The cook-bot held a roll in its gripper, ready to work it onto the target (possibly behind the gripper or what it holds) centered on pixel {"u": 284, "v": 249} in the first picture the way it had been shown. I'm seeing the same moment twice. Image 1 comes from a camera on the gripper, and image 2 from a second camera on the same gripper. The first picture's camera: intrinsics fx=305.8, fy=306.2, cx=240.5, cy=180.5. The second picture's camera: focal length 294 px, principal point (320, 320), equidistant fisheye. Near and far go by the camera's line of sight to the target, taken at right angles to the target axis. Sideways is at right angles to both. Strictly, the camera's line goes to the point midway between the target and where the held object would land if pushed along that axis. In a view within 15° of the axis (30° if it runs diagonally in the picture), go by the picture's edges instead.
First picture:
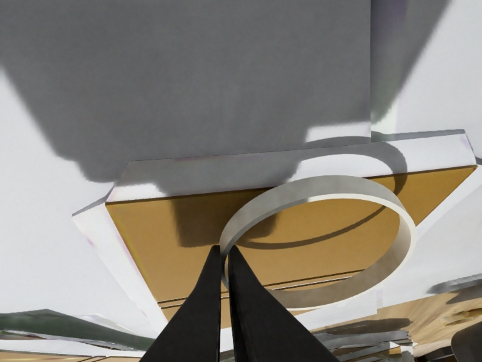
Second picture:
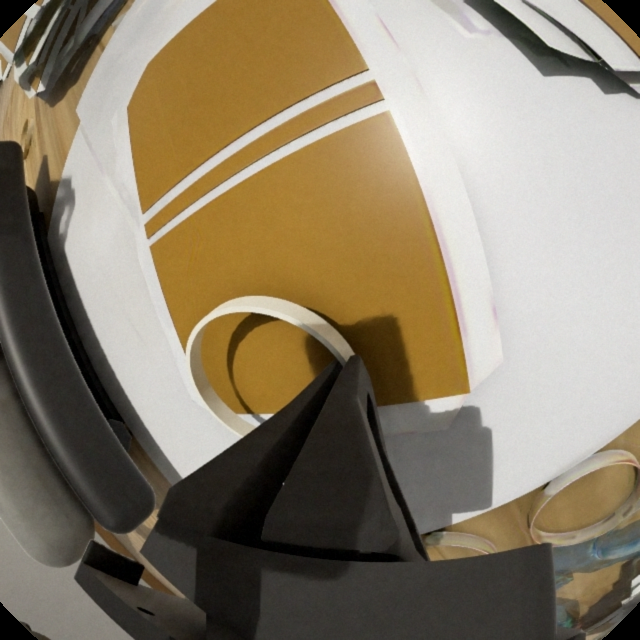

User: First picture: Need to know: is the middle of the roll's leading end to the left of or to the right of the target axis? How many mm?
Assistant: Right, 12.9 mm
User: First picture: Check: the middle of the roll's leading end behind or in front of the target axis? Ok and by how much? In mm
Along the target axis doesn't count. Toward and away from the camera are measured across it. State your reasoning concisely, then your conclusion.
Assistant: The first picture: leading end at (310, 245), target at (284, 249)
The second picture: leading end at (273, 380), target at (269, 303)
Let g be the gap along the axis, d the offset away from the first picture's camera, and s the offset to the right in the first picture
s ≈ 12.9 mm
In the first picture it looks 1.1 mm out along the axis: 0.93 g + 0.38 d - 0.02 s = 1.1
In the second picture it looks 31.9 mm across the axis (down is positive): -0.98 d + 0.22 s = 31.9
Solving: g = 13.6 mm, d = -29.7 mm
So: In front, 29.7 mm
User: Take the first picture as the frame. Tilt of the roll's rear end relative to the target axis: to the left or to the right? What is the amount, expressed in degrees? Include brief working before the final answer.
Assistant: Leading end at (310, 245)
10 mm back along its center line: (316, 265)
If it were straight, that would be at (317, 267)
The difference has a component of 0.6 px to the left
At about 2.42 px/mm, that's 0.6 / 2.42 = 0.2 mm
Its rear end leans asin(0.2 / 10) = 1° that way, so its leading end points to the right
So: Left, 1°
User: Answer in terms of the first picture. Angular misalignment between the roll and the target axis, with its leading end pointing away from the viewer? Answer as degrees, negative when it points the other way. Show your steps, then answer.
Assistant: If it were straight, the roll would be seen about 68° from end-on
It's seen about 56° from end-on
Its rear end leans 68 - 56 = 12° toward the viewer, so its leading end points away from the viewer
So: 12
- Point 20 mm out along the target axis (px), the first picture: (293, 285)
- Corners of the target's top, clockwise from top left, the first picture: (102, 207), (481, 168), (372, 269), (155, 302)
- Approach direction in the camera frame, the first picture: [-0.16, -0.79, 0.59]
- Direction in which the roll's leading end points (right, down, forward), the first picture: [-0.08, -0.66, 0.75]
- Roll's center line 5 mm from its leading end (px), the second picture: (269, 387)
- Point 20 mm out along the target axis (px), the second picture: (243, 314)
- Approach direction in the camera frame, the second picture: [0.39, -0.29, 0.87]
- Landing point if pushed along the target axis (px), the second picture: (287, 367)
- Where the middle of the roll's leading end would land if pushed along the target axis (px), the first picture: (302, 218)
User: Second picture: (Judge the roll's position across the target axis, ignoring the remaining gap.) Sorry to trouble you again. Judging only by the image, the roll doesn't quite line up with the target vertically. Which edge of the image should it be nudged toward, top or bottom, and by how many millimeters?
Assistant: Top, 30.2 mm
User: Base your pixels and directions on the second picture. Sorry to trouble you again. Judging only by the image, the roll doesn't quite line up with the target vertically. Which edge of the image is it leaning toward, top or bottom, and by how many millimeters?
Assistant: Bottom, 30.2 mm
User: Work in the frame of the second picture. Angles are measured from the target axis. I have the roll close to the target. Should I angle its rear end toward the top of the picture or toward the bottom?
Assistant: Top
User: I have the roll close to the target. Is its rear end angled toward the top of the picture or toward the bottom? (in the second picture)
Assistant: Bottom
